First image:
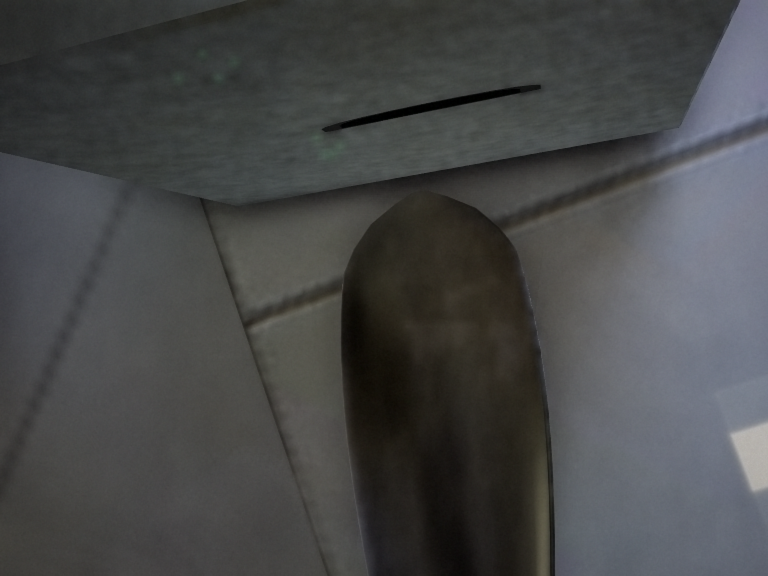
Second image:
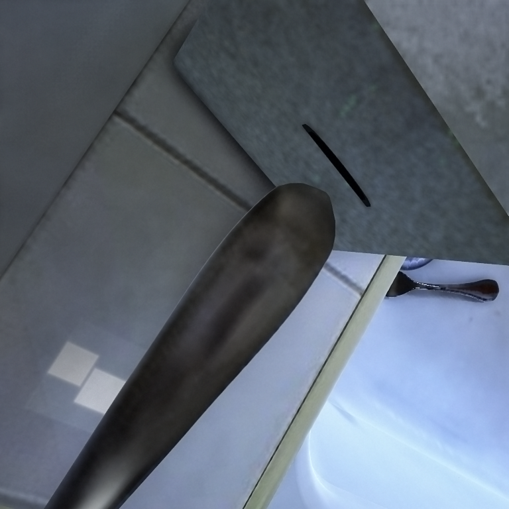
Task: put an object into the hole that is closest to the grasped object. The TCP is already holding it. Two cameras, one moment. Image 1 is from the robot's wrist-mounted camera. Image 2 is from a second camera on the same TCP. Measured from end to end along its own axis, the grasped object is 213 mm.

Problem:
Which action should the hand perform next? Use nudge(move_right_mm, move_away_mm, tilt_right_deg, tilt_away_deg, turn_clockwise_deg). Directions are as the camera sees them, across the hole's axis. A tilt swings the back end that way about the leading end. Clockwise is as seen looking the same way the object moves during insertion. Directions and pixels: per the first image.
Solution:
nudge(2.0, 7.0, 1, 8, 0)
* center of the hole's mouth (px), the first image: (425, 107)
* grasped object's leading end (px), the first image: (418, 193)
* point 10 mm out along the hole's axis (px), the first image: (436, 192)
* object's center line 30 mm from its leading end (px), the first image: (450, 480)
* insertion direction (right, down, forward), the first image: [-0.12, -0.99, 0.04]
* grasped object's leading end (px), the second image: (325, 194)
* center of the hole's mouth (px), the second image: (339, 166)
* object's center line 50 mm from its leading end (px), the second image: (176, 382)
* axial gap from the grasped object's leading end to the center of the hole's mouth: 11 mm
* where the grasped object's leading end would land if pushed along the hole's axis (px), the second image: (355, 160)
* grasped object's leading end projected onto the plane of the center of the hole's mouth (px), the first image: (405, 92)

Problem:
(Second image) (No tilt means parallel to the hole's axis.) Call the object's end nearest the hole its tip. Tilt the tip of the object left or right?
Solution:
Right
